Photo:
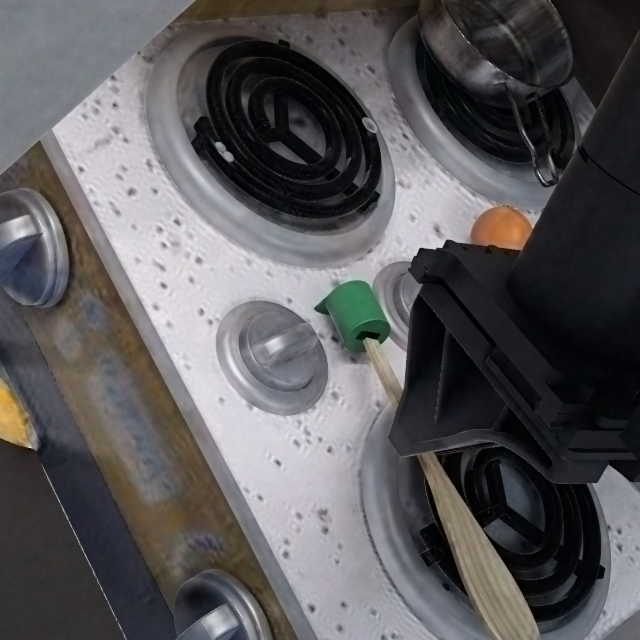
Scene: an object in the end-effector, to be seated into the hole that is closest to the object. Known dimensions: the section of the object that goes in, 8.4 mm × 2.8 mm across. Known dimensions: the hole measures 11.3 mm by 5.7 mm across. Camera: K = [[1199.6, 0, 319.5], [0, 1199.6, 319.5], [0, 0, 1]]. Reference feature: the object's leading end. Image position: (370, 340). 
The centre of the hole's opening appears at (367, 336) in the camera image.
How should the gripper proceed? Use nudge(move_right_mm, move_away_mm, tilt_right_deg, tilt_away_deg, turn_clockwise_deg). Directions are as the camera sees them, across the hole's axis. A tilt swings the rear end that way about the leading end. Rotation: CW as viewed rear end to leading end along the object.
nudge(-0.1, 0.2, 0, 0, -5)
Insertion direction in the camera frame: [-0.34, -0.73, 0.60]
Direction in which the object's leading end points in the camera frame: [-0.33, -0.73, 0.60]
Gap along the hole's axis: 0.3 cm
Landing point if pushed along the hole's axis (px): (368, 336)
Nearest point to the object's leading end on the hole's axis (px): (370, 341)
